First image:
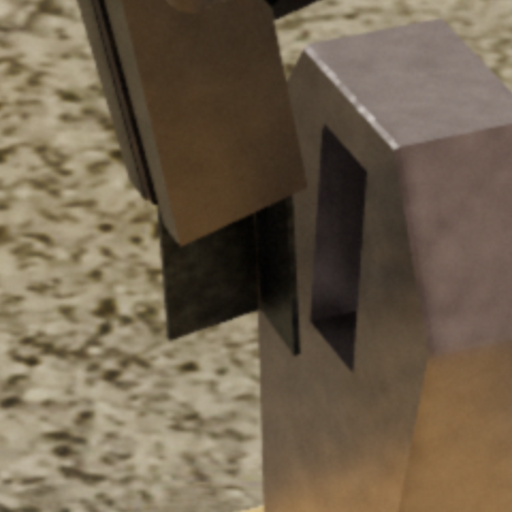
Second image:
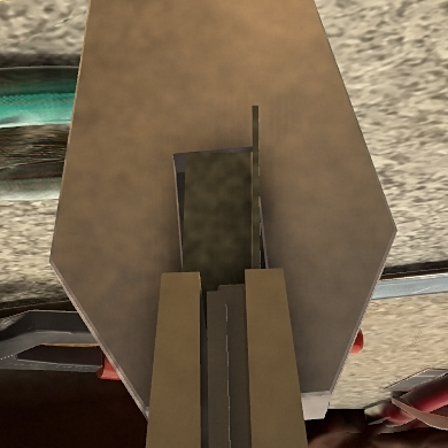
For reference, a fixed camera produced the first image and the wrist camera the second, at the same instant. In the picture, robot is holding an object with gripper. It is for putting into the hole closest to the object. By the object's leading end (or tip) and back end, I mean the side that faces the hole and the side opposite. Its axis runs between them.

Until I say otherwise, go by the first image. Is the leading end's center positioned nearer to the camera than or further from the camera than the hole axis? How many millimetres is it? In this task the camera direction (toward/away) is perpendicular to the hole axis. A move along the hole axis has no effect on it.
nearer, 1 mm

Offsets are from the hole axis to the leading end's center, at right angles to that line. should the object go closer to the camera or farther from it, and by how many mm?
farther from the camera, 1 mm

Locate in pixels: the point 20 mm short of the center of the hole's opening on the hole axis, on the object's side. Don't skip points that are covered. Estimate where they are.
[171, 284]

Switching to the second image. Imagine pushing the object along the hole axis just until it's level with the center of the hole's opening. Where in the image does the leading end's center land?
[222, 261]

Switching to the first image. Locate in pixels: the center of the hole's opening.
[337, 248]

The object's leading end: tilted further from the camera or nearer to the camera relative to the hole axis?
nearer

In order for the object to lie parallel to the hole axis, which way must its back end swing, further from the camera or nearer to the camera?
nearer

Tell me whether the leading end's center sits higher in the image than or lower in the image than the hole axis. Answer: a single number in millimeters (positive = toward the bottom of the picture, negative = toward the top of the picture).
-2

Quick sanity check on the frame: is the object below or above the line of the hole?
Above

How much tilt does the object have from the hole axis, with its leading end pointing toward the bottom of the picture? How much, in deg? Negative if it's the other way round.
-6

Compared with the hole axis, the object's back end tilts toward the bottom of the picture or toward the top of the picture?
down

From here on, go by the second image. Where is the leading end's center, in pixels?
[221, 243]

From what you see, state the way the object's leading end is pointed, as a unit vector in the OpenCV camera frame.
[0.07, 0.60, 0.80]

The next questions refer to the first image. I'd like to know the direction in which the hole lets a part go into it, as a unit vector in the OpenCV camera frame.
[0.88, -0.20, 0.42]

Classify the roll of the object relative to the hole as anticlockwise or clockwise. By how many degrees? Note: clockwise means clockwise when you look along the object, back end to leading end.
clockwise, 6°

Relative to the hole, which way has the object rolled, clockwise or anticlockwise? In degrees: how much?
clockwise, 6°

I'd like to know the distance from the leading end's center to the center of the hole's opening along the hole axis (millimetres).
7 mm

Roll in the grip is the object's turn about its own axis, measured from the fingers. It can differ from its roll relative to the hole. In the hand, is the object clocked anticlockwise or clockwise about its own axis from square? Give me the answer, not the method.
clockwise

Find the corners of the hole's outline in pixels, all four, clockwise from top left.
[322, 121], [367, 171], [352, 373], [310, 321]

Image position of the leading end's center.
[277, 245]

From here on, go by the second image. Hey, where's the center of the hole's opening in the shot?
[222, 244]

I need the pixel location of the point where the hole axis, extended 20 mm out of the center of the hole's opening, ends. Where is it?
[218, 190]

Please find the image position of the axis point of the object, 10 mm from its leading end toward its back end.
[218, 205]

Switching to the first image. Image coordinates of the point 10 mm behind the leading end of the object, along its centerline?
[194, 273]

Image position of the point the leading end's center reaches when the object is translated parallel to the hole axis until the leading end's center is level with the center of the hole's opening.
[339, 232]

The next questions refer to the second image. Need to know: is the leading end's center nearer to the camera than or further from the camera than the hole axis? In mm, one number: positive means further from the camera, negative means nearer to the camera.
-2

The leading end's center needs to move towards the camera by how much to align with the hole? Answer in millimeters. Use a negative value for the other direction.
-2
